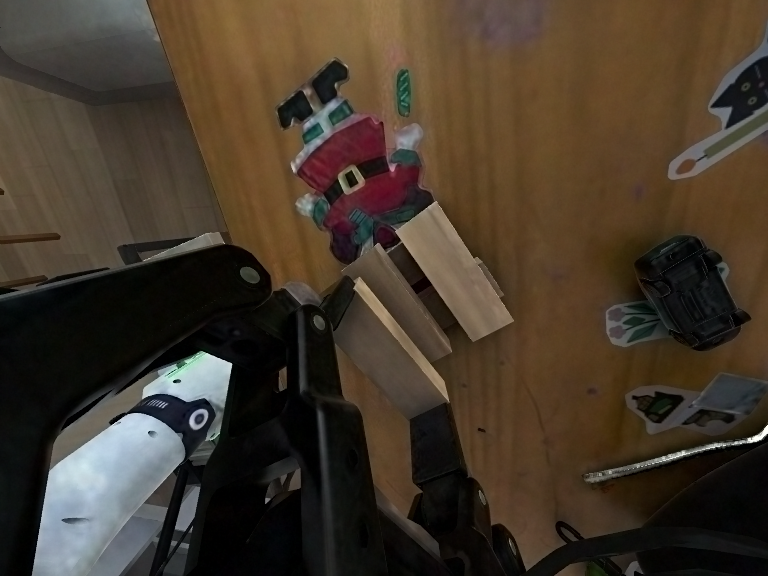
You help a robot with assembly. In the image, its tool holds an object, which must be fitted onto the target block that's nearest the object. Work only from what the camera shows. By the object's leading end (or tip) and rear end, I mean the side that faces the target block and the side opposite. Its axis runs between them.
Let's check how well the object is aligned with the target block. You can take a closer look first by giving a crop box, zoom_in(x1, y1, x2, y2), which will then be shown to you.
zoom_in(260, 190, 540, 470)
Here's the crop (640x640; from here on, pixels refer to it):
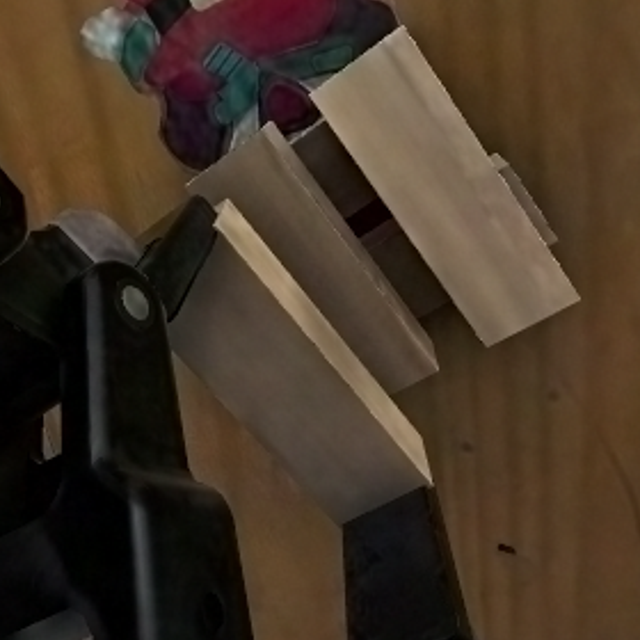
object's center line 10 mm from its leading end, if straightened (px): (282, 378)
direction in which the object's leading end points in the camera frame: [0.06, -0.37, 0.93]
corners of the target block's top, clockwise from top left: (181, 186), (261, 126), (441, 371), (358, 413)
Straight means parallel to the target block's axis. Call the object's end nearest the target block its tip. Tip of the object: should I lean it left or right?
Right.
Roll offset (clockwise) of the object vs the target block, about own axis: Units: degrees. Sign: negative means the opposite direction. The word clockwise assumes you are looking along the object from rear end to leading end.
0
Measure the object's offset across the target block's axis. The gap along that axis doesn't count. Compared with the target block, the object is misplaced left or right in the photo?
Left
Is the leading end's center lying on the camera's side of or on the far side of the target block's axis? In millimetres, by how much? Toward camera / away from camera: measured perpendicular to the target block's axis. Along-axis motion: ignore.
12.0 mm to the far side
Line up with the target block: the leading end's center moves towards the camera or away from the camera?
towards
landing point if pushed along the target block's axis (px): (297, 320)
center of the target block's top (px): (313, 281)
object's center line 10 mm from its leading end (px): (286, 381)
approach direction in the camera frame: [0.14, -0.31, 0.94]
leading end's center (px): (289, 353)
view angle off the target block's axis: 25 degrees
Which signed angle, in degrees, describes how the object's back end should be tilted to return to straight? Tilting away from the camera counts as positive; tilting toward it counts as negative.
-3°
